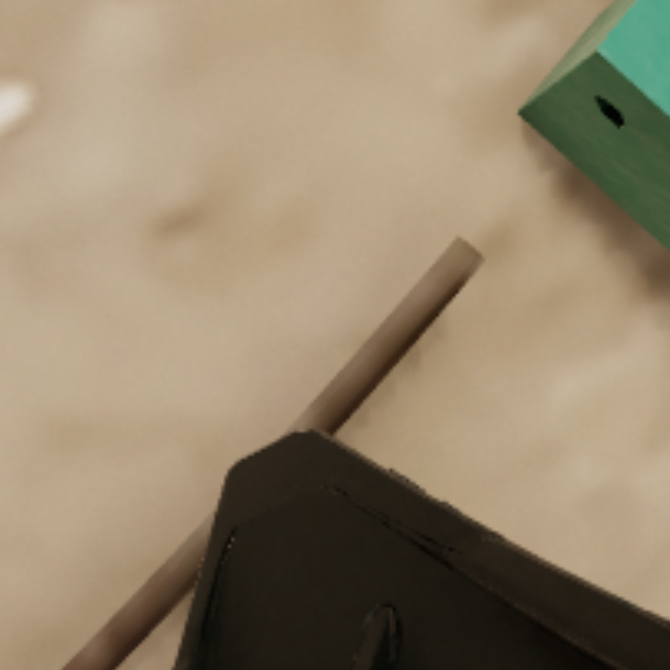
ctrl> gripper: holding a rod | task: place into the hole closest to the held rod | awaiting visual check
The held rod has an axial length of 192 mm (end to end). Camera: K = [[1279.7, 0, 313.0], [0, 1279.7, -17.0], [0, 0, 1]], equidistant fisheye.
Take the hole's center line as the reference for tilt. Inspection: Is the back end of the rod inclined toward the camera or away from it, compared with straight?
The back end is inclined 5° away from the camera.
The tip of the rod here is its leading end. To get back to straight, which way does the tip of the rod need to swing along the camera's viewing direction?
Away from the camera
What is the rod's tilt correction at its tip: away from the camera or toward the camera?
The tip needs 5° away from the camera.
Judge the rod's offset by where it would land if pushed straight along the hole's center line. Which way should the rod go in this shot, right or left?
It should go right.
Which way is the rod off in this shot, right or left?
It's off to the left.
